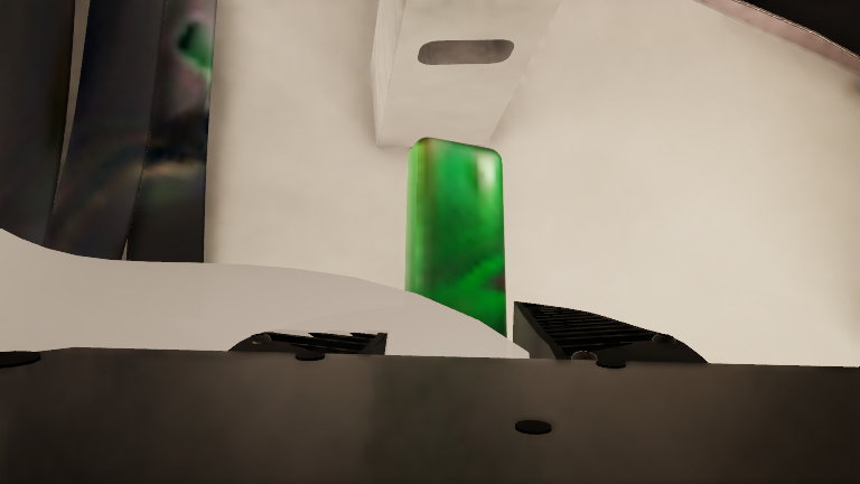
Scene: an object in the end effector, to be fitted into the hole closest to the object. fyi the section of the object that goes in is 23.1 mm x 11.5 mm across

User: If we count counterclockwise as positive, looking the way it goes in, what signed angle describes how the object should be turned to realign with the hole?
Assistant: 11°
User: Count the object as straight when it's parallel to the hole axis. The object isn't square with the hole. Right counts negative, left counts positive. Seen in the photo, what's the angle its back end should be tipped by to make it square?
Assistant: -6°
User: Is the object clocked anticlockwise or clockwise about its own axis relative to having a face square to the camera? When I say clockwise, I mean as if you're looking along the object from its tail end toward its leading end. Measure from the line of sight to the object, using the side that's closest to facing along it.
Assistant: clockwise
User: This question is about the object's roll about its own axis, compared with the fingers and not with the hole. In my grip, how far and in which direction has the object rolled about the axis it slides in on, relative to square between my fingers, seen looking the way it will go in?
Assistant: 20° clockwise
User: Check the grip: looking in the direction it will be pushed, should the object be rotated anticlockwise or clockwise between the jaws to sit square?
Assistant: It should be rotated anticlockwise between the jaws.
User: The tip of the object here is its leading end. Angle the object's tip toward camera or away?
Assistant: toward
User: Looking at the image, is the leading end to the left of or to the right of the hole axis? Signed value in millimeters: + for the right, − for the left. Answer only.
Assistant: -5.3
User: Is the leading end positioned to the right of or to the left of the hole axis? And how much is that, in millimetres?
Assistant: 5.3 mm left
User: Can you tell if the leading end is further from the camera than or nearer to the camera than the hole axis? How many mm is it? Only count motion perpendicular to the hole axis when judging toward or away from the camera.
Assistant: 3.0 mm further
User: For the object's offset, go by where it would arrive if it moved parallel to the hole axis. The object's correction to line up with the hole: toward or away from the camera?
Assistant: Toward
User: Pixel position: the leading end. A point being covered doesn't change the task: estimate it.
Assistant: (455,147)
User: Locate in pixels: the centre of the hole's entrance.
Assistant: (465,52)
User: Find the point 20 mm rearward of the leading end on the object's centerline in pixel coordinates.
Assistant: (453,222)
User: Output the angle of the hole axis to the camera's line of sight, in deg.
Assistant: 62
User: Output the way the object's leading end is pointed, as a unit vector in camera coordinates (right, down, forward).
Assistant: [0.03, -0.92, 0.38]
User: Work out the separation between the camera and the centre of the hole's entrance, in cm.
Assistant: 20.7 cm
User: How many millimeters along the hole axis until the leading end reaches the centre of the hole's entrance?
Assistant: 23.6 mm
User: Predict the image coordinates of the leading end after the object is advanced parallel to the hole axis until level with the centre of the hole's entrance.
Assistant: (445,60)
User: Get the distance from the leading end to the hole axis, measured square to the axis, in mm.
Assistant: 6.1
